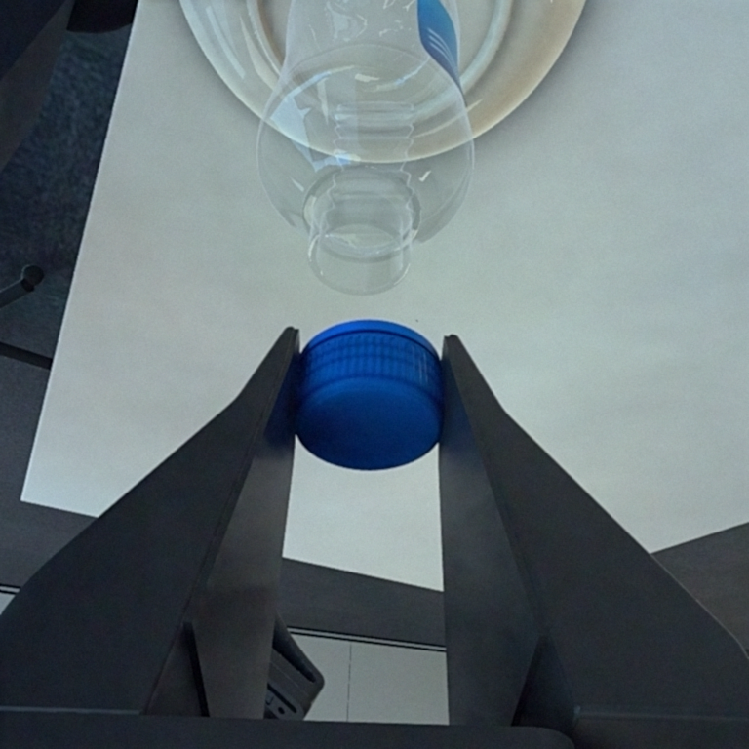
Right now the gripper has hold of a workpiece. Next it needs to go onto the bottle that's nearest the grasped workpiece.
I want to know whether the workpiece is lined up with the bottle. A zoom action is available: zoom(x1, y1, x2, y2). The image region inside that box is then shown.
zoom(230, 170, 570, 510)
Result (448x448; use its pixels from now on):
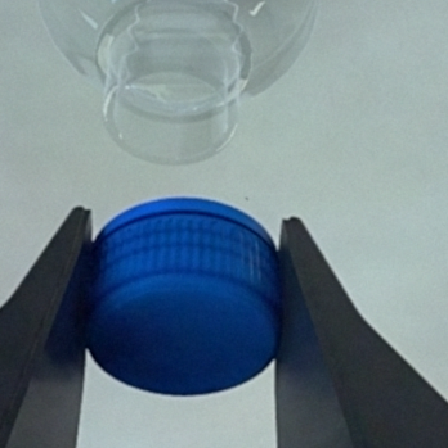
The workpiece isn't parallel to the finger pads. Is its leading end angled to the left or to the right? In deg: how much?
1.0 degrees left
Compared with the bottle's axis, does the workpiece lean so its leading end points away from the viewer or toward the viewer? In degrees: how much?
6.1 degrees away
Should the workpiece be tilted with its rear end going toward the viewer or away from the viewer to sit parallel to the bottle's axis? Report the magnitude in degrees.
6.1 degrees away
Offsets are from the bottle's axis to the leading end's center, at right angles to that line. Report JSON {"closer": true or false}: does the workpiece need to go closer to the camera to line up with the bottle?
{"closer": true}
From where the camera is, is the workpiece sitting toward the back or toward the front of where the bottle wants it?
back
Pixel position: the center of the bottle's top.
(170, 119)
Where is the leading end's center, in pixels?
(183, 266)
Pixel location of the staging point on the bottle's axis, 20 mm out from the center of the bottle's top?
(165, 196)
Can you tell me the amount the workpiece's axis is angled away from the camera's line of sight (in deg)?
47.6
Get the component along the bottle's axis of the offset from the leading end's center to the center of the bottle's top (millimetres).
34.7
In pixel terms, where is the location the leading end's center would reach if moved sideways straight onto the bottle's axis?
(160, 262)
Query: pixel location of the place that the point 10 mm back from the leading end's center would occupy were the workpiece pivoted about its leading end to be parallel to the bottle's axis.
(181, 316)
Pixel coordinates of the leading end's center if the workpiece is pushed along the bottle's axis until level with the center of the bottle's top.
(190, 123)
